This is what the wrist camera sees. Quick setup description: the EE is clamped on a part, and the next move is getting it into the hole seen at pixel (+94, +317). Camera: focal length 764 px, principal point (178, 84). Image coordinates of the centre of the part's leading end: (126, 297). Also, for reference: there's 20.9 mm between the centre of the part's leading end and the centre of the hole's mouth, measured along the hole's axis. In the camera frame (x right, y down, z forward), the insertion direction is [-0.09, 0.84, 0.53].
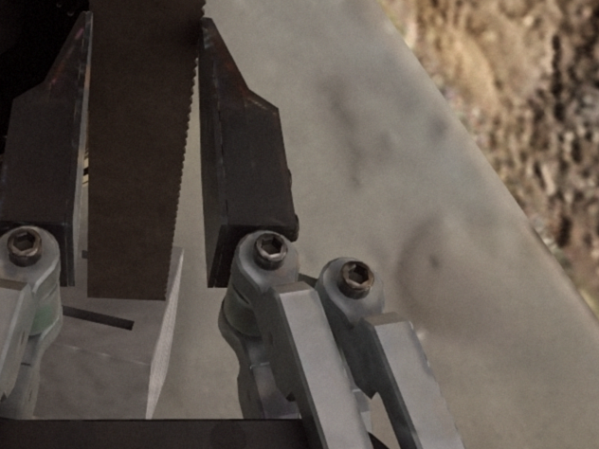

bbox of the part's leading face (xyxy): [87, 293, 165, 300]
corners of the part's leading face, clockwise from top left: (87, 293), (165, 296), (165, 300), (87, 297)
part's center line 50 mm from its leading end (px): (133, 199)
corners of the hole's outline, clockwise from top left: (57, 304), (134, 321), (131, 330), (53, 313)
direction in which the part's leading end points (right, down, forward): [-0.09, 0.73, 0.68]
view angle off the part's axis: 31.4 degrees
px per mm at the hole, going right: 2.9
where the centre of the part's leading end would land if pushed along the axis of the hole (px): (123, 340)
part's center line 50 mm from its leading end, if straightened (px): (135, 175)

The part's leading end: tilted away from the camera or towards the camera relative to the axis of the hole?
away

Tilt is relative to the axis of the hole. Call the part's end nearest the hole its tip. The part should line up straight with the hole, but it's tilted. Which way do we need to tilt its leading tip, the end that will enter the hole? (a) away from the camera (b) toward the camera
b

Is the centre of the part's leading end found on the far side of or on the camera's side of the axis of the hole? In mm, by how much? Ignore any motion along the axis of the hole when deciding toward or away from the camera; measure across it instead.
camera's side, 9 mm

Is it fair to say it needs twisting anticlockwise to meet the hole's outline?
No

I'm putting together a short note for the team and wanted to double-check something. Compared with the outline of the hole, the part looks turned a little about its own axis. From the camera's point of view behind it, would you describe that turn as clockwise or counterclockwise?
Counterclockwise
